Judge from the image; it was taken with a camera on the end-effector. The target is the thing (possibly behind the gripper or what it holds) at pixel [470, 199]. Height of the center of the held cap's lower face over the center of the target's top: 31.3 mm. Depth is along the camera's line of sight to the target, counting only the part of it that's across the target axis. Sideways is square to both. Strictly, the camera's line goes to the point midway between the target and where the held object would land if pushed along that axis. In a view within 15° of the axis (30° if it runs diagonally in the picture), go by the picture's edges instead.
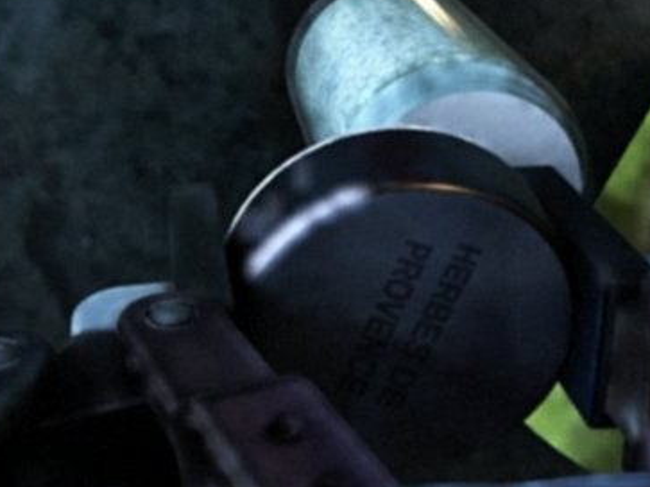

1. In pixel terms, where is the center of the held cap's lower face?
[382, 274]
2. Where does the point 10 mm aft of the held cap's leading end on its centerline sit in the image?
[397, 316]
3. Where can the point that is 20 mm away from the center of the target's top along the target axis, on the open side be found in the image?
[506, 250]
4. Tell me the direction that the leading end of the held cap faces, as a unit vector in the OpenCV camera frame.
[-0.02, -0.43, 0.90]
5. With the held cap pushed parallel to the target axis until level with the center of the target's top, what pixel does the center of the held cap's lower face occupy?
[346, 189]
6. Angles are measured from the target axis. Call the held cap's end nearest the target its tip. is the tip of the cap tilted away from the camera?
no
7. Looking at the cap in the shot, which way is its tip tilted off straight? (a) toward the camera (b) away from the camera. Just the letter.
a
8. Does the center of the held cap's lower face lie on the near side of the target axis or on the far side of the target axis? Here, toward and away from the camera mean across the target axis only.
Near side
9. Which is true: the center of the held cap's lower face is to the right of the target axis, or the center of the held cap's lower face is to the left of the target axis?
Left
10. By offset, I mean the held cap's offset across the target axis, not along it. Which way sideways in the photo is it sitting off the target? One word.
left
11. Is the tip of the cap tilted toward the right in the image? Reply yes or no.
yes
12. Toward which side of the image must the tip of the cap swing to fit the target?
Left
